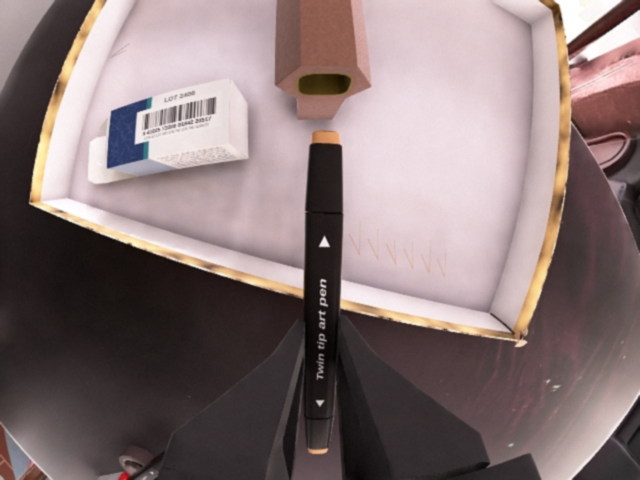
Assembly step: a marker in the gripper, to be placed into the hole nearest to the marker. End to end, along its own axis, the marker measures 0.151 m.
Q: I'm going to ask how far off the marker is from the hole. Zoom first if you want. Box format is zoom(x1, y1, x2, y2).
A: zoom(190, 60, 410, 280)
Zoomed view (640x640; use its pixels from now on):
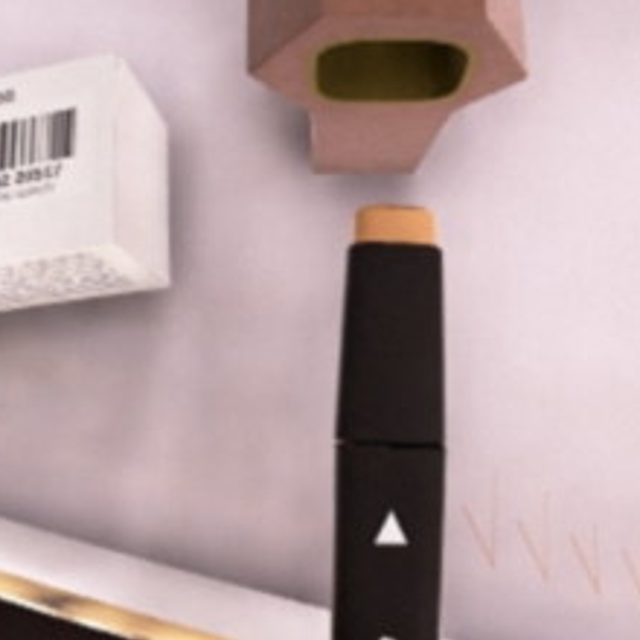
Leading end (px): (394, 214)
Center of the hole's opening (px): (390, 73)
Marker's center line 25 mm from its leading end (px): (389, 404)
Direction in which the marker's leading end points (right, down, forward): [0.02, -0.99, -0.13]
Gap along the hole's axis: 20 mm
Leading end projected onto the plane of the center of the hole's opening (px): (388, 74)
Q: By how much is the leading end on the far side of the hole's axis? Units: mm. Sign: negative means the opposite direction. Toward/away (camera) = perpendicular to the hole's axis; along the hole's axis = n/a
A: 0
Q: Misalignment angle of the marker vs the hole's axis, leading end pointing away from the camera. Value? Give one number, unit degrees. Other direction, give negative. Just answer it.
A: -1
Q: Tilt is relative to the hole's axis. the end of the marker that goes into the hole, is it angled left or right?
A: right
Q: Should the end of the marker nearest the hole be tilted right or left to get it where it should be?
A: left
